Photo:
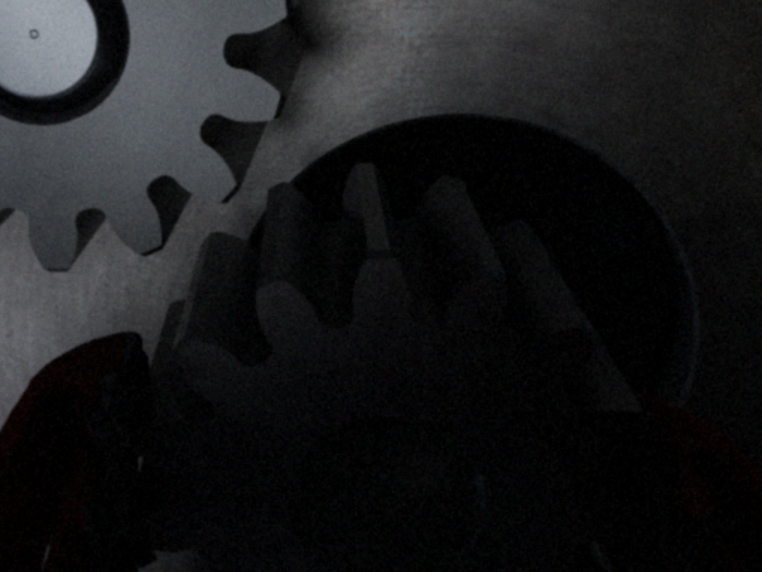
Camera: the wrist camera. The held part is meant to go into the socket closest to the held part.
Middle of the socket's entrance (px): (457, 339)
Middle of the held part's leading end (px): (370, 363)
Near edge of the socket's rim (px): (447, 116)
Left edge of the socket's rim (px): (230, 346)
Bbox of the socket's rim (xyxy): [232, 121, 693, 536]
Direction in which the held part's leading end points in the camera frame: [0.05, -0.25, 0.97]
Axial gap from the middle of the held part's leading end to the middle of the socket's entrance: 11.0 mm
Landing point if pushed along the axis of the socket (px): (372, 318)
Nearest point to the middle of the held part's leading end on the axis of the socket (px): (463, 386)

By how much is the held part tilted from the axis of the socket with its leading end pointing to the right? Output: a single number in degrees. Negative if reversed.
-4

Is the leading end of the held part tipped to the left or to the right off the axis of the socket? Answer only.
Left

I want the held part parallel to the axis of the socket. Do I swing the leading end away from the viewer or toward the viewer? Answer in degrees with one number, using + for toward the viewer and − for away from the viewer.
1

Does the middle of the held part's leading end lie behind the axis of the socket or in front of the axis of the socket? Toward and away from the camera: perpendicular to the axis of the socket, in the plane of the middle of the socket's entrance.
In front

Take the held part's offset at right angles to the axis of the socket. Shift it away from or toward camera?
Away
